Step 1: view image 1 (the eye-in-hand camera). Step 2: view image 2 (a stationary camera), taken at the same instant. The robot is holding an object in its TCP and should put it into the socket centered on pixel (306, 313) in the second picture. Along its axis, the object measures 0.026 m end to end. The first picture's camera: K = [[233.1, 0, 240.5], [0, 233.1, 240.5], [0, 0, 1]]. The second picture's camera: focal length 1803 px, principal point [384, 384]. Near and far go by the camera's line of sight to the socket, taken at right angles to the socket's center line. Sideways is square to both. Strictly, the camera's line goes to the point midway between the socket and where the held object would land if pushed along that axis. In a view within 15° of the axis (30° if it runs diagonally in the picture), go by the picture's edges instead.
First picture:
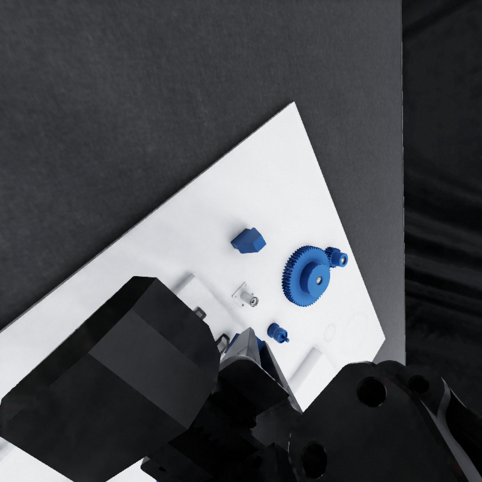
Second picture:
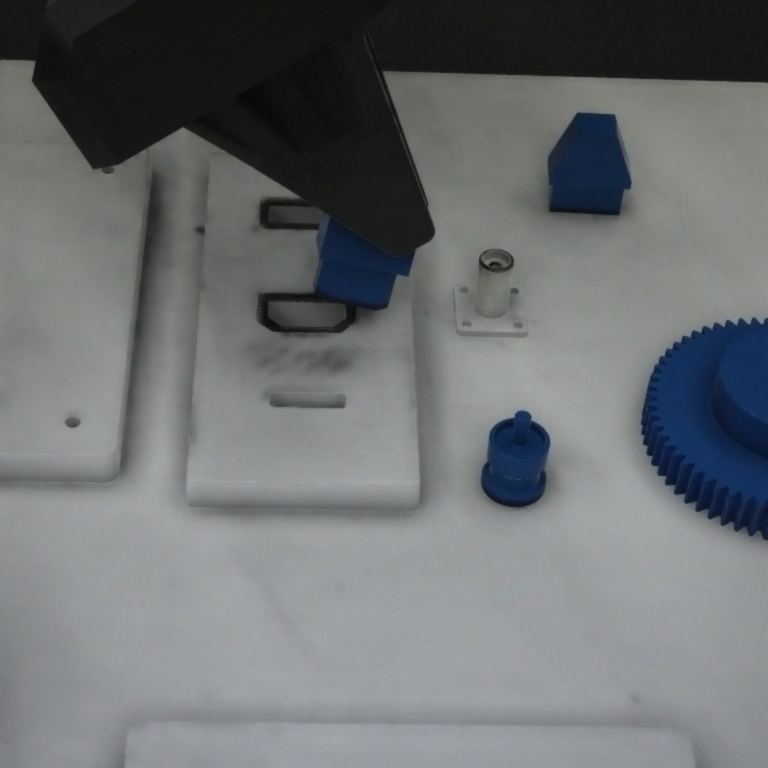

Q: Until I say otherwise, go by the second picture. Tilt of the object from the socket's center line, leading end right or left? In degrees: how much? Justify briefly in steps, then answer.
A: Leading end at [350, 298]
10 mm back along its center line: [361, 259]
If it were straight, that would be at [352, 265]
The difference has a component of 8.8 px right
At about 4.37 px/mm, that's 8.8 / 4.37 = 2.0 mm
Its rear end leans asin(2.0 / 10) = 12° that way, so its leading end points left
Final answer: left, 12°
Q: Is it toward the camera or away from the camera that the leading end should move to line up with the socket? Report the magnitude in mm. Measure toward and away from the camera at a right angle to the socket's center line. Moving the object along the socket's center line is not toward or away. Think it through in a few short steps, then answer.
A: The second picture: leading end at [350, 298], socket at [306, 313]
The first picture: leading end at [234, 345], socket at [218, 348]
Let g be the gap along the axis, d the offset away from the second picture's camera, and s the offset to the right in the second picture
s ≈ 10.1 mm
In the second picture it looks 3.8 mm out along the axis: 0.74 g + 0.67 d - 0.01 s = 3.8
In the first picture it looks 7.2 mm out along the axis: 0.69 g - 0.72 d - 0.03 s = 7.2
Solving: g = 7.9 mm, d = -2.9 mm
Final answer: away, 2.9 mm
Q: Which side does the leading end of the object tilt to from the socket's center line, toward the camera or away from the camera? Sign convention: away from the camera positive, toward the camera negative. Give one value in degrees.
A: -19
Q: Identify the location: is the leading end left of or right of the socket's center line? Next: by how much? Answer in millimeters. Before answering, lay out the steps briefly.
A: Leading end at [350, 298], socket at [306, 313]
Gap along the axis ≈ 7.9 mm
Pushed straight in, it lands at [349, 323]
Its miss has a component of 42.8 px right
Scale that way ≈ 4.25 px/mm
Offset = 42.8 / 4.25 = 10.1 mm
Final answer: right, 10.1 mm
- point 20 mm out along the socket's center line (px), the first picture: [231, 363]
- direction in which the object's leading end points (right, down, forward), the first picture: [-0.50, 0.22, 0.84]
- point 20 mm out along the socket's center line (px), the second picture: [308, 248]
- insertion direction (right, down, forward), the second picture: [-0.05, 0.71, 0.70]
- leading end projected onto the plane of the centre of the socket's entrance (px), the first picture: [229, 340]
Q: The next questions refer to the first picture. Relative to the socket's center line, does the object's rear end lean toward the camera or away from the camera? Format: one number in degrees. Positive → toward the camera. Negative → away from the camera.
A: 19
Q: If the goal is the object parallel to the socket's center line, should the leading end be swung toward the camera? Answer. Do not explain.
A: yes
